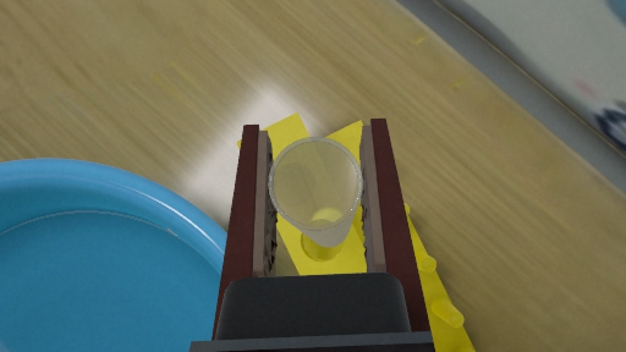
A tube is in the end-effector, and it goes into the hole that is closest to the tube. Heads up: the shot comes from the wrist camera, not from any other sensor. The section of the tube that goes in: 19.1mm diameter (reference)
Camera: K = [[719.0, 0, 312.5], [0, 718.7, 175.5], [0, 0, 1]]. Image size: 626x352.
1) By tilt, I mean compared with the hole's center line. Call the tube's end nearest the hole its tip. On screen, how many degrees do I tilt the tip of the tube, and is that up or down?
2°, up
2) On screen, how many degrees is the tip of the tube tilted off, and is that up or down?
2°, down
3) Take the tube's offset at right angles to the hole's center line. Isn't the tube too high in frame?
Yes
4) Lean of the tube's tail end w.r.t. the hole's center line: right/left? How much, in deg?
Right, 1°
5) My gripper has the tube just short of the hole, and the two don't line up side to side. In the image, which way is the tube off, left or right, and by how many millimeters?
Right, 4.1 mm
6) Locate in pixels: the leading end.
(329, 227)
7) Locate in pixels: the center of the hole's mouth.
(321, 240)
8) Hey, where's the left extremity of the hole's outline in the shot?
(300, 240)
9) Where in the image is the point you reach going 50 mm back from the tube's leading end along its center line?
(327, 221)
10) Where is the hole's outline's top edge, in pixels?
(321, 218)
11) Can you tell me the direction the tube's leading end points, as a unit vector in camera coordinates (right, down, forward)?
[0.04, 0.12, 0.99]
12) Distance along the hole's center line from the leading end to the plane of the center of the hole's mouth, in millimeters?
Can't tell exactly when looking along the axis: probably 0 to 26 mm. A look from the side would settle it.
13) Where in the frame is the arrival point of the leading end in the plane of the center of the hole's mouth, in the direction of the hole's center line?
(329, 227)
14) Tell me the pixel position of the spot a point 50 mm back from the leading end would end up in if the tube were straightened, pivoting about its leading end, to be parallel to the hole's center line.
(325, 227)
